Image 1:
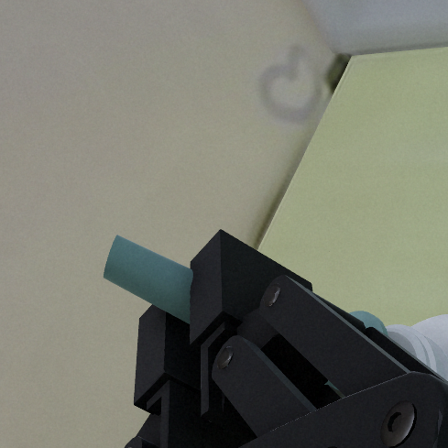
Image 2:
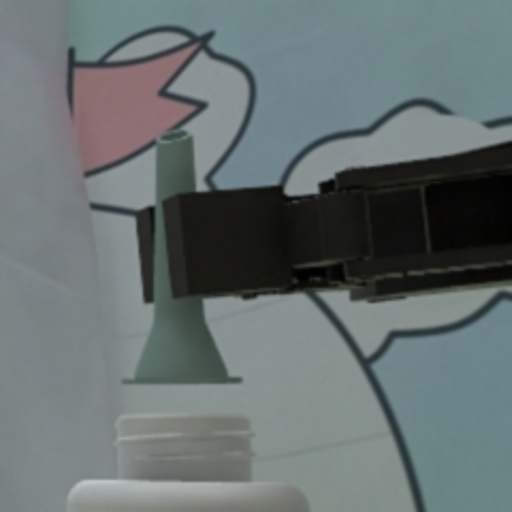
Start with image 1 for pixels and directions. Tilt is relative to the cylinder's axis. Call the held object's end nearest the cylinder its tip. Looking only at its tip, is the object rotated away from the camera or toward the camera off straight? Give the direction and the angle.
Toward the camera, 4°

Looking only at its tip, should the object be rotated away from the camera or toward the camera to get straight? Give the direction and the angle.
Away from the camera, 4°

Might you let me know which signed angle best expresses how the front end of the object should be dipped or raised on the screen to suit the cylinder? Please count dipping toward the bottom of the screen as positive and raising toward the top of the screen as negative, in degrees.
+4°

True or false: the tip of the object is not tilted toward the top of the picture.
False
